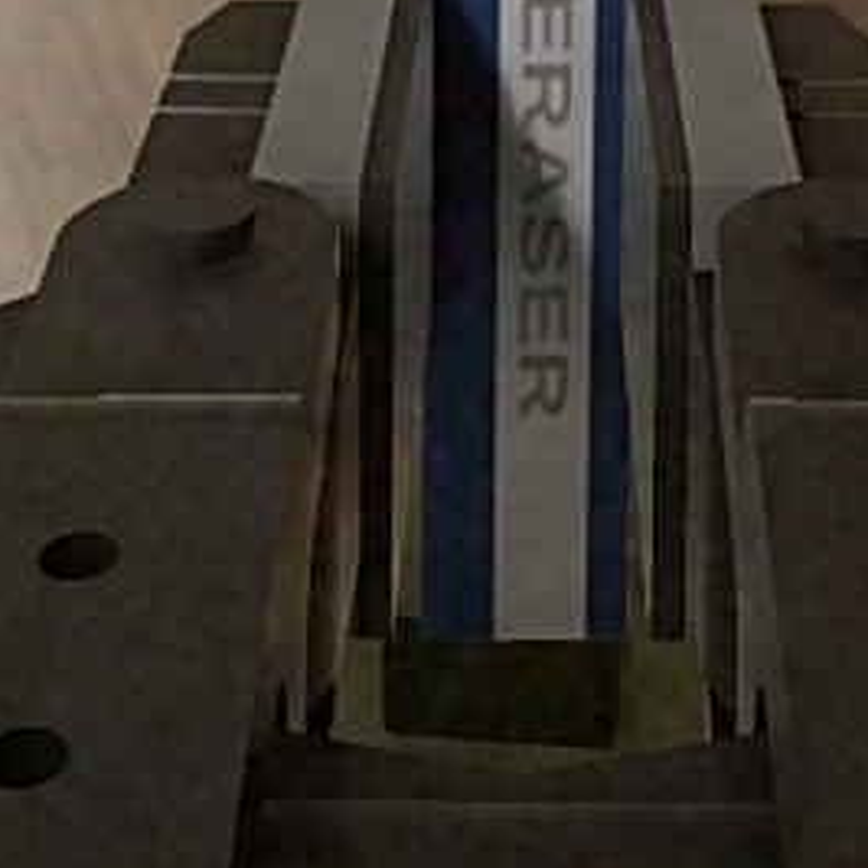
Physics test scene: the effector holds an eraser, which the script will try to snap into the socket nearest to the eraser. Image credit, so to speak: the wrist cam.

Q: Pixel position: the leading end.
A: [523, 603]
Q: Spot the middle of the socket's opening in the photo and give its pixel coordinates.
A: [510, 681]
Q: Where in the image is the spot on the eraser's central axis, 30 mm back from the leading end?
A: [528, 138]
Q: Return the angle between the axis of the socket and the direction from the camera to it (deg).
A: 53°
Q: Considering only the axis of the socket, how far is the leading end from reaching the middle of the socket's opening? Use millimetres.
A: 3.8 mm
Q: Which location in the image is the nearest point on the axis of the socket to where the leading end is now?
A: [518, 623]
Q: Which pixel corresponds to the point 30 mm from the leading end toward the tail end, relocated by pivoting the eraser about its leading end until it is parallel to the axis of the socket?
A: [587, 141]
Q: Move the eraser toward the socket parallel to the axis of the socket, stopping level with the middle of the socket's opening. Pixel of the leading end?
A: [515, 661]
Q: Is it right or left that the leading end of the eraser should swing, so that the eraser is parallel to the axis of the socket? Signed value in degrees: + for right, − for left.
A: -7
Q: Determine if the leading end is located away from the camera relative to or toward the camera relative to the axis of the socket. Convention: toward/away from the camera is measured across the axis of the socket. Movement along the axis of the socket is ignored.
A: away
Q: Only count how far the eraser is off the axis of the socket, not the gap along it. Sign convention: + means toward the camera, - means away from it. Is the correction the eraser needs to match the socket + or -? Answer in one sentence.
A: The correction is +.
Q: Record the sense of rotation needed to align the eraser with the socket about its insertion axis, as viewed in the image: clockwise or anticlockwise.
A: anticlockwise
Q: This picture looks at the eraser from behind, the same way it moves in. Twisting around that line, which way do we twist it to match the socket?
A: Counterclockwise.
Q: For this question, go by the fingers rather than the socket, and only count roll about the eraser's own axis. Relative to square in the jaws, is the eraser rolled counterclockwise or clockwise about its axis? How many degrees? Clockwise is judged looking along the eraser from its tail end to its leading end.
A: counterclockwise, 1°
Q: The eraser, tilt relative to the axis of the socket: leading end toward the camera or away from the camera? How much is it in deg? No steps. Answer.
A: away, 1°
